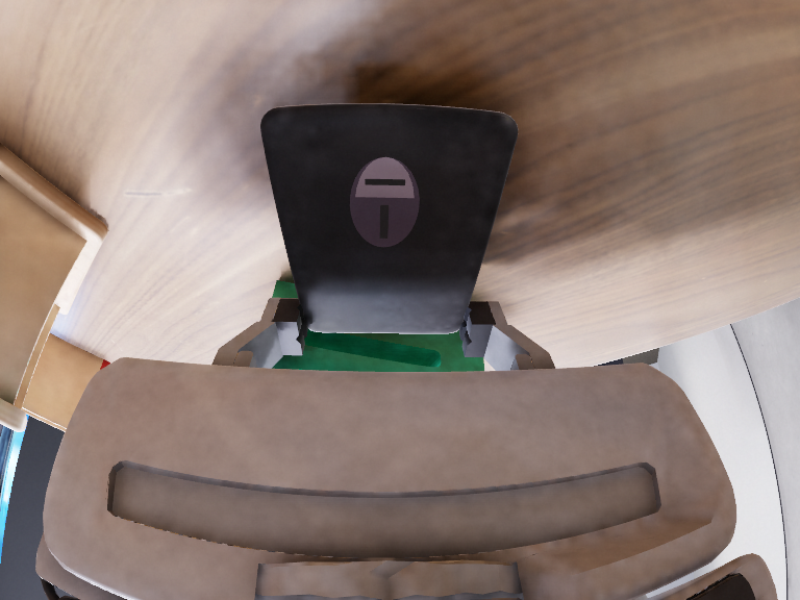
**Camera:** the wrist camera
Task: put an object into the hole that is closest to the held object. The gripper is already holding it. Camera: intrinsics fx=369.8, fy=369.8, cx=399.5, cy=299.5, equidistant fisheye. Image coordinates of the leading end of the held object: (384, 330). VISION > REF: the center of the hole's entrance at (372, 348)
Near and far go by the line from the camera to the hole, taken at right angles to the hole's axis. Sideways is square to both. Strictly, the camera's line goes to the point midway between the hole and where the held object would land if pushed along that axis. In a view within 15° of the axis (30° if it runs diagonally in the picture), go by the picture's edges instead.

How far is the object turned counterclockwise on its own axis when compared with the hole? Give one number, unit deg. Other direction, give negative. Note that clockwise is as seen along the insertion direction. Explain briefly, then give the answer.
Across its leading end, its midline runs from (312, 329) to (454, 331)
Matched to the hole, that would run from (313, 326) to (455, 334)
So it's rolled about 3° counterclockwise
=> 3

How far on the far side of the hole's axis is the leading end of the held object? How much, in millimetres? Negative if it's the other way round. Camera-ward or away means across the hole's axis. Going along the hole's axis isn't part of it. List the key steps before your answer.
Leading end at (384, 330), hole at (372, 348)
Gap along the axis ≈ 21.6 mm
Pushed straight in, it lands at (372, 351)
Its miss has a component of 2.5 px toward the camera
Scale that way ≈ 1.81 px/mm
Offset = 2.5 / 1.81 = 1.4 mm
=> -1.4
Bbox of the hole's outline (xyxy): [298, 327, 440, 367]
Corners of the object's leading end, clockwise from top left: (313, 326), (454, 327), (455, 335), (312, 333)
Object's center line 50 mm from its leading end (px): (385, 247)
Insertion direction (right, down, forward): [-0.30, 0.52, 0.80]
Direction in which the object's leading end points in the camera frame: [-0.05, 0.61, 0.79]
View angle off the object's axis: 33°
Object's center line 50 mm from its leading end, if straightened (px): (424, 260)
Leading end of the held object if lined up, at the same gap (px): (383, 327)
